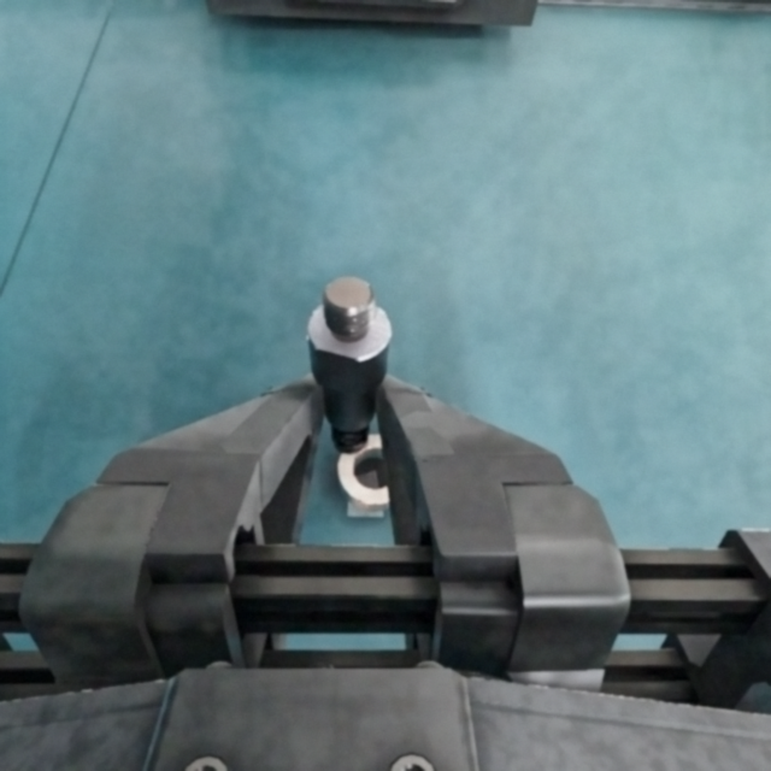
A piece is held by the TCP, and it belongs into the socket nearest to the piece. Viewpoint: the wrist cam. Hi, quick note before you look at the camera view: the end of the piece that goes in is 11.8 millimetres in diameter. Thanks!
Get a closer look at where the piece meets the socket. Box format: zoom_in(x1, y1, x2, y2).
zoom_in(240, 350, 440, 550)
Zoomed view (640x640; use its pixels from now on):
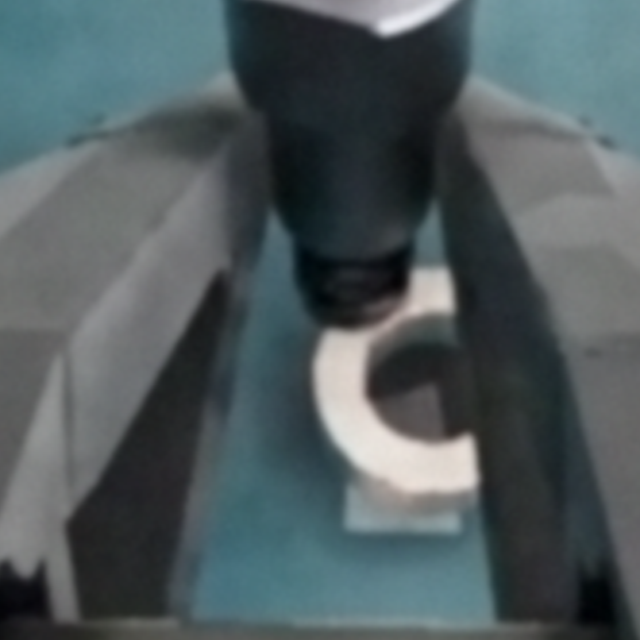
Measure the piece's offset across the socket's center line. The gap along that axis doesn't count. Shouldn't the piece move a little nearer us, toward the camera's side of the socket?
Yes
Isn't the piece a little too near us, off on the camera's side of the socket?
No
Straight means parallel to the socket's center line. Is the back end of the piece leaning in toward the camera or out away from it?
away
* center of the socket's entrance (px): (431, 376)
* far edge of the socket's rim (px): (433, 309)
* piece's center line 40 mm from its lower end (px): (352, 49)
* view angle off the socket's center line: 20.0°
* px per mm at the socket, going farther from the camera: 8.8
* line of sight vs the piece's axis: 29.0°
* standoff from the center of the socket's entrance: 0.017 m
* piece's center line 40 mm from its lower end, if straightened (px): (351, 94)
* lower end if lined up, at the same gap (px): (436, 318)
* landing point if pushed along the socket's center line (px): (356, 349)
